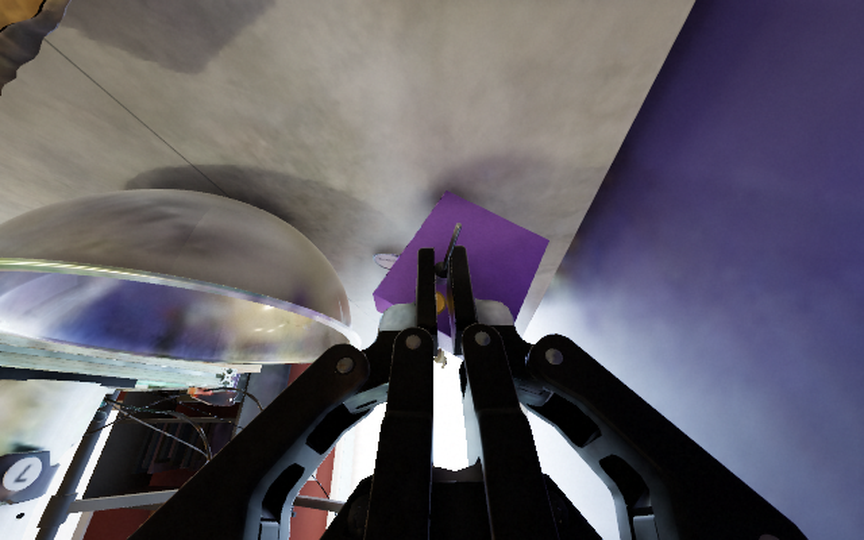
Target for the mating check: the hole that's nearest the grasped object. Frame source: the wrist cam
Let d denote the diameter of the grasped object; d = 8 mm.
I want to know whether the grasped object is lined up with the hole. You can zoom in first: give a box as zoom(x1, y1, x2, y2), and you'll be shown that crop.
zoom(360, 220, 500, 360)
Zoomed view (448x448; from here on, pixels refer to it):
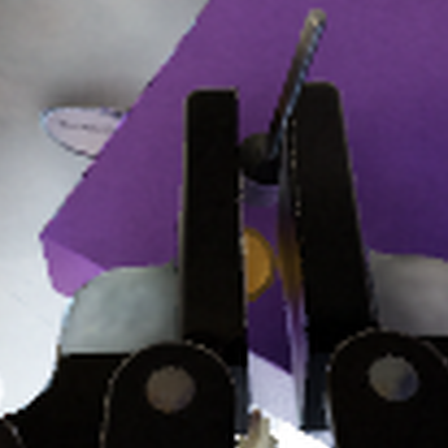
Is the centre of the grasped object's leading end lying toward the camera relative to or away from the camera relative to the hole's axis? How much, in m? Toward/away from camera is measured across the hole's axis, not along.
0.005 m away
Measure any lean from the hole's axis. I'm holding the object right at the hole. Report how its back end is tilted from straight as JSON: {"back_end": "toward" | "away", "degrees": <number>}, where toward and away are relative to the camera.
{"back_end": "away", "degrees": 2}
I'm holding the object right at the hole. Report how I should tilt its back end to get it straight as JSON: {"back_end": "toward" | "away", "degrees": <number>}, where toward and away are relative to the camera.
{"back_end": "toward", "degrees": 2}
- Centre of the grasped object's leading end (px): (257, 185)
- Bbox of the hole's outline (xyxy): [200, 231, 269, 296]
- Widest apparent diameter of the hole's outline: 70 px
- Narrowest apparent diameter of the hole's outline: 64 px
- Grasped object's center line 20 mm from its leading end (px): (284, 109)
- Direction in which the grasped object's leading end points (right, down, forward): [-0.13, 0.48, 0.87]
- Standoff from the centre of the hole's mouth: 0.017 m
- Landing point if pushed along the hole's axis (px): (243, 233)
